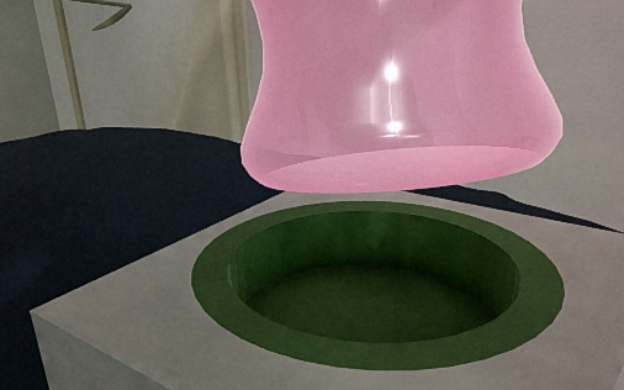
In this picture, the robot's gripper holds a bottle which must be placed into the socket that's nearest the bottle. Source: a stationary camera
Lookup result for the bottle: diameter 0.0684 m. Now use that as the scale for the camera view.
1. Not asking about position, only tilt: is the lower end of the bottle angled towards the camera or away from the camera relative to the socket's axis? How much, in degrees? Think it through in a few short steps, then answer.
If it were straight, the bottle would be seen about 73° from end-on
It's seen about 82° from end-on
Its tail end leans 82 - 73 = 9° away from the camera, so its lower end points towards the camera
Answer: 9° towards
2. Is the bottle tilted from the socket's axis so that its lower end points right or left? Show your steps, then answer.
Lower end at [393, 165]
30 mm back along its center line: [385, 26]
If it were straight, that would be at [400, 25]
The difference has a component of 14.2 px left
At about 4.85 px/mm, that's 14.2 / 4.85 = 2.9 mm
Its tail end leans asin(2.9 / 30) = 6° that way, so its lower end points right
Answer: Right
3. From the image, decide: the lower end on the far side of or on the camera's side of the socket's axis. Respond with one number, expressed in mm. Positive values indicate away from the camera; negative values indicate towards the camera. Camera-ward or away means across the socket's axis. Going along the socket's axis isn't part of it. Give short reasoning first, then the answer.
Lower end at [393, 165], socket at [368, 262]
Gap along the axis ≈ 25.3 mm
Pushed straight in, it lands at [388, 264]
Its miss has a component of 1.6 px towards the camera
Scale that way ≈ 1.79 px/mm
Offset = 1.6 / 1.79 = 0.9 mm
Answer: -0.9
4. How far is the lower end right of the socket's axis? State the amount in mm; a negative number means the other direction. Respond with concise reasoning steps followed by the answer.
Lower end at [393, 165], socket at [368, 262]
Gap along the axis ≈ 25.3 mm
Pushed straight in, it lands at [388, 264]
Its miss has a component of 20.4 px right
Scale that way ≈ 4.1 px/mm
Offset = 20.4 / 4.1 = 5.0 mm
Answer: 5.0
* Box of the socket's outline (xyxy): [227, 210, 520, 342]
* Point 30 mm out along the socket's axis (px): [372, 144]
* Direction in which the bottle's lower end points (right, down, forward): [0.11, 0.96, 0.26]
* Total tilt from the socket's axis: 10°
